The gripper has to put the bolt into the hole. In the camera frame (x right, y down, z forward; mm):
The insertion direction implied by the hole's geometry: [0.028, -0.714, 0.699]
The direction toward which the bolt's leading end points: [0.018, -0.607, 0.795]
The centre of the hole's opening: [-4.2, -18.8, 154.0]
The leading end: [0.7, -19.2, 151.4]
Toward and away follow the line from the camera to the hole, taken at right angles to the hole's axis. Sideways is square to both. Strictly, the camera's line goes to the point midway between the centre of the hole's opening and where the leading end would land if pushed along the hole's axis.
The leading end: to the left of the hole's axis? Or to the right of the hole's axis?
right
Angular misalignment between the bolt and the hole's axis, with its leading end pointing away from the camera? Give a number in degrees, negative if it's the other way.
8
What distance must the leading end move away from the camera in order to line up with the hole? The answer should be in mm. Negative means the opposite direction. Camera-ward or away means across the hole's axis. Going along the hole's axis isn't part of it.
2
